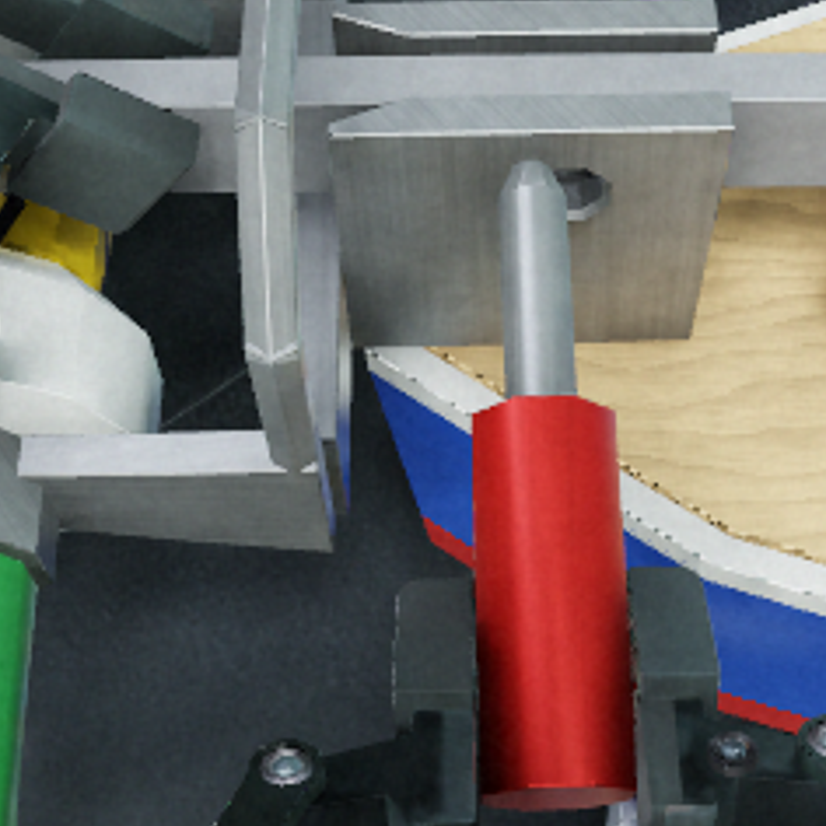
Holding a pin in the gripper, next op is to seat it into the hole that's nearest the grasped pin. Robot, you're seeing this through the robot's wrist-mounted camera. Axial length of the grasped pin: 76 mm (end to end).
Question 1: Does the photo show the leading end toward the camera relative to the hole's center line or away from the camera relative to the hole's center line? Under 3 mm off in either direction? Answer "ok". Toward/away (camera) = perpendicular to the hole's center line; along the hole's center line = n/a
toward
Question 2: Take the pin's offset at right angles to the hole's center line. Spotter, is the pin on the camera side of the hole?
Yes
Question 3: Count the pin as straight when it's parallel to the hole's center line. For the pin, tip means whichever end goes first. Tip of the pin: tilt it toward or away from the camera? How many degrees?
Away, 5.7°
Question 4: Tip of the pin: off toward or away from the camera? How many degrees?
Toward, 5.7°
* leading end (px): (530, 167)
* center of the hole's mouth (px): (568, 194)
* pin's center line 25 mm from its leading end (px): (539, 354)
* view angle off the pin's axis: 59.3°
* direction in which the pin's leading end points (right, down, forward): [-0.03, -0.85, 0.52]
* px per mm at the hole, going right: 7.8
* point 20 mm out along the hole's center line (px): (576, 329)
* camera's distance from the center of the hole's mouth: 21.0 cm
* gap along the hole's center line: 3.0 mm
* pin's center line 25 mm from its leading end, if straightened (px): (538, 344)
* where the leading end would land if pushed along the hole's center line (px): (529, 147)
